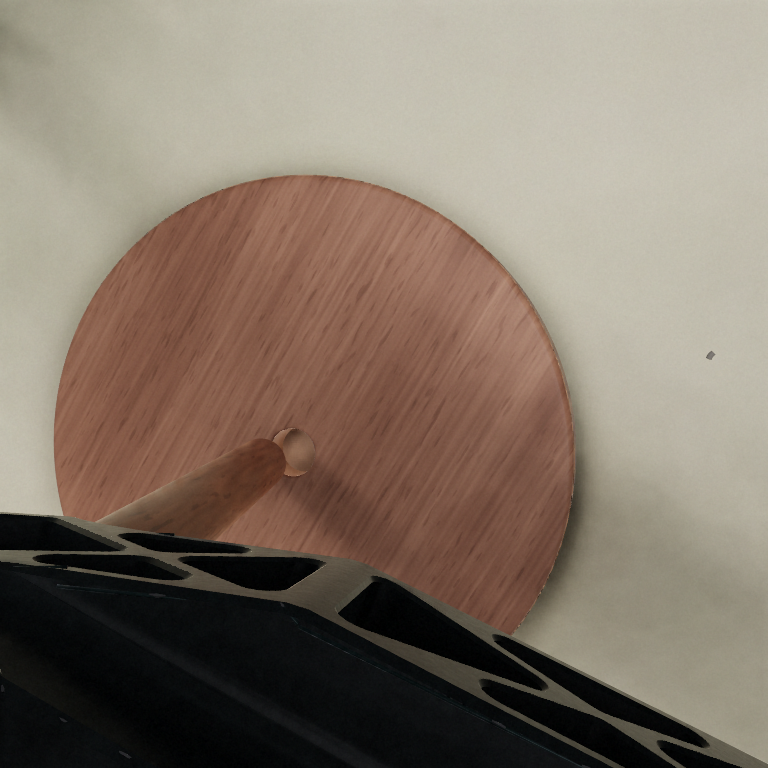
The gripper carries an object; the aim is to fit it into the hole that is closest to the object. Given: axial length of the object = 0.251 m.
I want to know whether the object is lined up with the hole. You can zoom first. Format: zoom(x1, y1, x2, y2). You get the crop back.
zoom(110, 360, 330, 580)
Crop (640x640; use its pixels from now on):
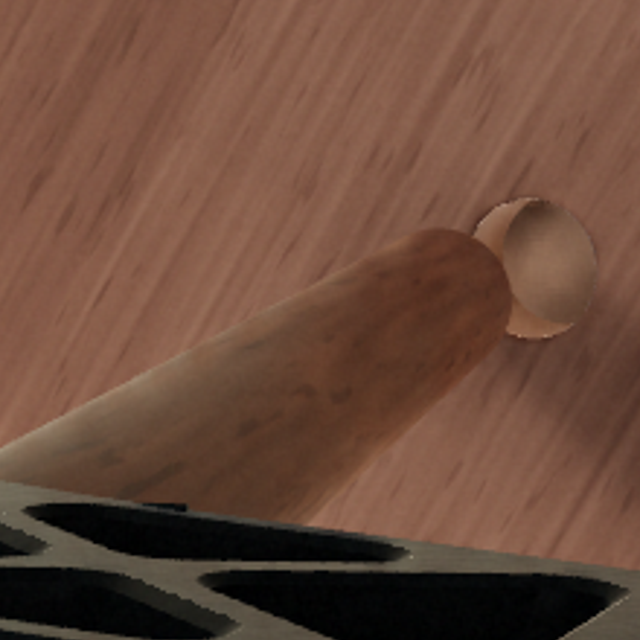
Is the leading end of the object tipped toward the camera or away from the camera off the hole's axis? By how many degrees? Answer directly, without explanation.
Away, 12°
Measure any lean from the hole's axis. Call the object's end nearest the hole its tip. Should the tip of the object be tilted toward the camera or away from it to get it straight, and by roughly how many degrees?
Toward the camera, 12°
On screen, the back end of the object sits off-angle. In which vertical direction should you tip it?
Up
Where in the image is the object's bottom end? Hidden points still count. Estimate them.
(440, 299)
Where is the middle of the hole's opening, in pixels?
(527, 269)
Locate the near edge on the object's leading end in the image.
(509, 276)
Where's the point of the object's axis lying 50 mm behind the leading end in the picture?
(300, 401)
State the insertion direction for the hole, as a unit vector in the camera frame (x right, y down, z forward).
[0.25, -0.04, 0.97]
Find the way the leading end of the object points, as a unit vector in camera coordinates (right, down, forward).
[0.03, -0.03, 1.00]
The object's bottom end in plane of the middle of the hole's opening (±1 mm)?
No
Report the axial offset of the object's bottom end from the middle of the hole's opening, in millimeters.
20 mm
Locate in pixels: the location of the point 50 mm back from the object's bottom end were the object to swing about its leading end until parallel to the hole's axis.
(129, 400)
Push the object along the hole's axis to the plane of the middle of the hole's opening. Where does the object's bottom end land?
(527, 271)
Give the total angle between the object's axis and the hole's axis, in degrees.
13°
